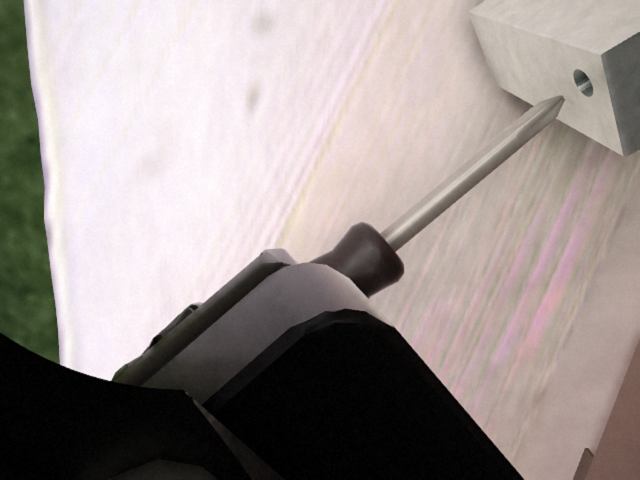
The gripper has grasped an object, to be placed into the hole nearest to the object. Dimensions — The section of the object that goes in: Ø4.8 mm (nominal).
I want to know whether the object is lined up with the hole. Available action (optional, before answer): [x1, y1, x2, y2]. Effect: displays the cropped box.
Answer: [420, 30, 630, 240]
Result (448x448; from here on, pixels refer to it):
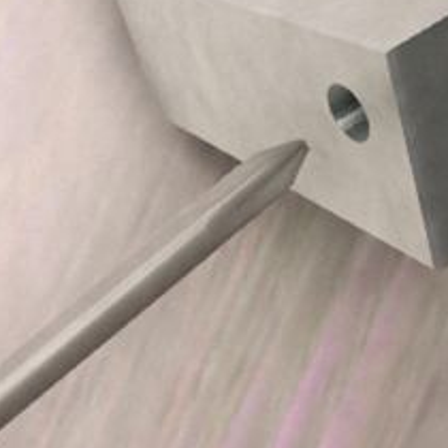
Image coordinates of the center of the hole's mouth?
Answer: [348, 113]
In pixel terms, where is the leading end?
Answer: [305, 142]
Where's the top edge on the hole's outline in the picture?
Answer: [331, 84]
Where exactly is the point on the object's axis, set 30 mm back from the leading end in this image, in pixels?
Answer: [53, 353]
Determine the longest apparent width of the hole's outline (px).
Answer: 66 px
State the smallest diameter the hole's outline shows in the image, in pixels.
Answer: 30 px
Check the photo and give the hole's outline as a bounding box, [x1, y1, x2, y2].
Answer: [327, 83, 369, 142]
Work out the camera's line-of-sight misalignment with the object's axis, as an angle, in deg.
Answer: 62°
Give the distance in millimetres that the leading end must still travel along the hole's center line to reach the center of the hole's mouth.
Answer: 2.1 mm
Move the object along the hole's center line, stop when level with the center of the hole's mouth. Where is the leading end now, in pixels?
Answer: [326, 130]
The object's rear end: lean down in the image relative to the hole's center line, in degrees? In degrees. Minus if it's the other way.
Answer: +10
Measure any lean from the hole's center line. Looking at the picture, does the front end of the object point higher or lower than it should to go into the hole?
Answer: higher
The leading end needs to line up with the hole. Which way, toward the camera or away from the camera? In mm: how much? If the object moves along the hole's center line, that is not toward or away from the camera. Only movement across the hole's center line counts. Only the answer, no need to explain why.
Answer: Toward, 5.4 mm
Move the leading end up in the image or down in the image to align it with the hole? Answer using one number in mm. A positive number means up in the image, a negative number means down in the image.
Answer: +0.3
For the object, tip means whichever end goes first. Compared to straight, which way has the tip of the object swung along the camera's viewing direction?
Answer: Away from the camera
